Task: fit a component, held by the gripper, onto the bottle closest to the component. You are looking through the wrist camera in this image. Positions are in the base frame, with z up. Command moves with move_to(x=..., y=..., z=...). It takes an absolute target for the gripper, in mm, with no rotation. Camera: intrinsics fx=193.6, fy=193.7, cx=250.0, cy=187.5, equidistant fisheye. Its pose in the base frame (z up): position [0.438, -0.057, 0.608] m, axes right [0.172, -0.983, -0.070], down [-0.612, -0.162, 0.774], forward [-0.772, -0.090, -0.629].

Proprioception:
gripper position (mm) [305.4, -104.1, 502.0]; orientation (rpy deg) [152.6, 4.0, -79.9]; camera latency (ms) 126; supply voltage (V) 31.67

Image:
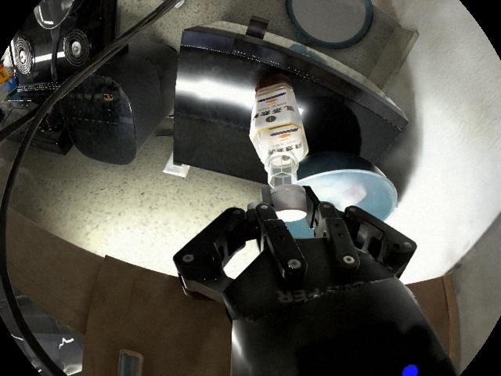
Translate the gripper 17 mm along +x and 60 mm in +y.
move_to(x=322.4, y=-44.1, z=502.0)
